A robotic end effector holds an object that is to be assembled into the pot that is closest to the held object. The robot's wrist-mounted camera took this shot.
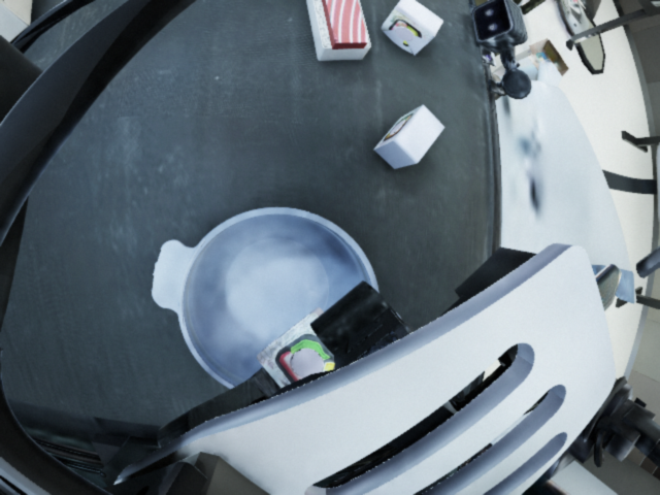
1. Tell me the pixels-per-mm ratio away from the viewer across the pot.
1.6
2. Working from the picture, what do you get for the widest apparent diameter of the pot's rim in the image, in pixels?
191
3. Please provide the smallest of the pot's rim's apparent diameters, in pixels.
181
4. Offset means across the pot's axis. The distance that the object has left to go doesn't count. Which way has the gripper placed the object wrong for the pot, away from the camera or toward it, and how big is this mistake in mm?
Away from the camera, 22 mm.
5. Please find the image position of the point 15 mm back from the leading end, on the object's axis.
[309, 359]
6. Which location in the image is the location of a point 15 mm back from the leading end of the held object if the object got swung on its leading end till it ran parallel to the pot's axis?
[317, 365]
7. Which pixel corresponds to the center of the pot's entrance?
[280, 315]
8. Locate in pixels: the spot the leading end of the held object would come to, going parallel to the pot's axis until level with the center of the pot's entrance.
[310, 343]
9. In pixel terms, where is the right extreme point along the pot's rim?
[374, 292]
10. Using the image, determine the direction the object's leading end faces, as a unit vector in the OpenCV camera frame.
[0.07, 0.08, 0.99]
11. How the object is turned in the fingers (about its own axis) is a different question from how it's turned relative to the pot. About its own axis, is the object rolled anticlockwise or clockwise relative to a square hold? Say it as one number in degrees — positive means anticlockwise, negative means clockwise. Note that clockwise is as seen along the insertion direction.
1.0
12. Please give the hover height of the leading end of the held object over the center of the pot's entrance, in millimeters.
11
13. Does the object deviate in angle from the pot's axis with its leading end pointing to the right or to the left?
Right
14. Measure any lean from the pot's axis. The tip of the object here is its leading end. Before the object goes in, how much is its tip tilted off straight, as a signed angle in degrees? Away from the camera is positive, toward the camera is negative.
+15.5°
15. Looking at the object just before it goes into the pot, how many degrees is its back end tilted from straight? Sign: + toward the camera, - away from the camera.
+15.5°
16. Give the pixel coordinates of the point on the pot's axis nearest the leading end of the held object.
[281, 322]
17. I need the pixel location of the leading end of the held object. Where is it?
[312, 351]
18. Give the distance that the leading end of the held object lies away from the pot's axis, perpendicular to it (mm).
26
